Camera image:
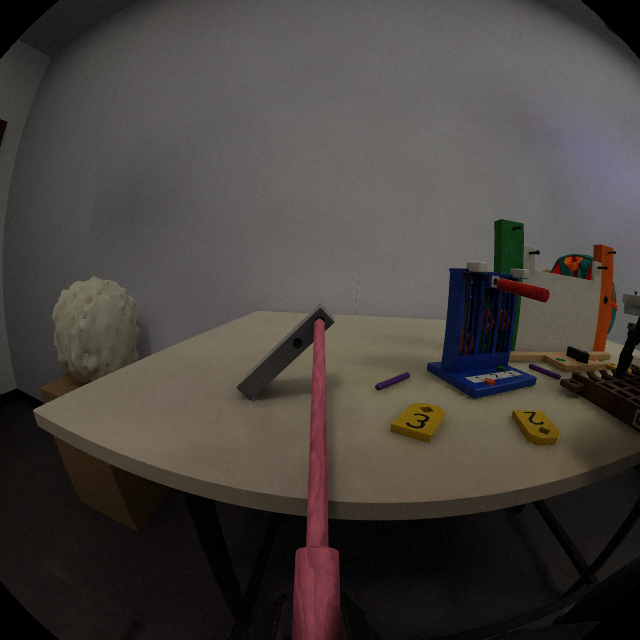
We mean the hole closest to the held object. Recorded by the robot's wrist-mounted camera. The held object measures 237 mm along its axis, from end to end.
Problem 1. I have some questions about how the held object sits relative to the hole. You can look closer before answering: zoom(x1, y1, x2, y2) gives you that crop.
zoom(260, 270, 360, 370)
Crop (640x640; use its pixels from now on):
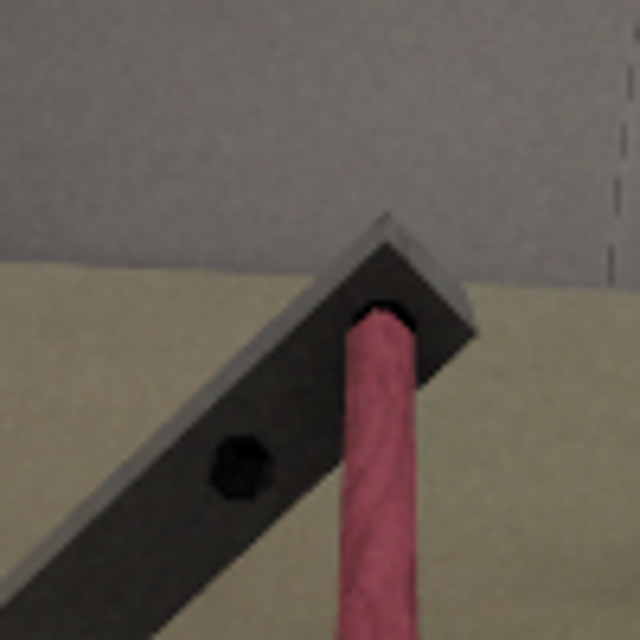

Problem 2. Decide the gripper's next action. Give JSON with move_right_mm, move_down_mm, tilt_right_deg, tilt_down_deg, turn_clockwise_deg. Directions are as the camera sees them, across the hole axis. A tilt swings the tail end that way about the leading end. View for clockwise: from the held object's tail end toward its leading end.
{"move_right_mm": 0.5, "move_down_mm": 2.2, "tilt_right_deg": 0, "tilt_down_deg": -20, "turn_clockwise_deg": 0}

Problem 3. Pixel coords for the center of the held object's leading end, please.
(380, 320)

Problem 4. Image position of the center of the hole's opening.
(383, 334)

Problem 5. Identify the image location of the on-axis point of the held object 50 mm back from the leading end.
(378, 520)

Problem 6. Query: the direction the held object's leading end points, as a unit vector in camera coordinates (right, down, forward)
[0.00, -0.48, 0.88]

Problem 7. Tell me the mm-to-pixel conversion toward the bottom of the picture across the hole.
6.9

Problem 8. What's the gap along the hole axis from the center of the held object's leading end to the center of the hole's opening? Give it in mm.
Hard to tell from nearly end-on: about 0 to 20 mm. A look from the side would help.

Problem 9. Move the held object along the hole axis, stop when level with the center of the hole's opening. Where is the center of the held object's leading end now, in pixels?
(380, 319)

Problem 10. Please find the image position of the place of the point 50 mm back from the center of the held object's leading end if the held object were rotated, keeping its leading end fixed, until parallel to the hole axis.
(376, 388)
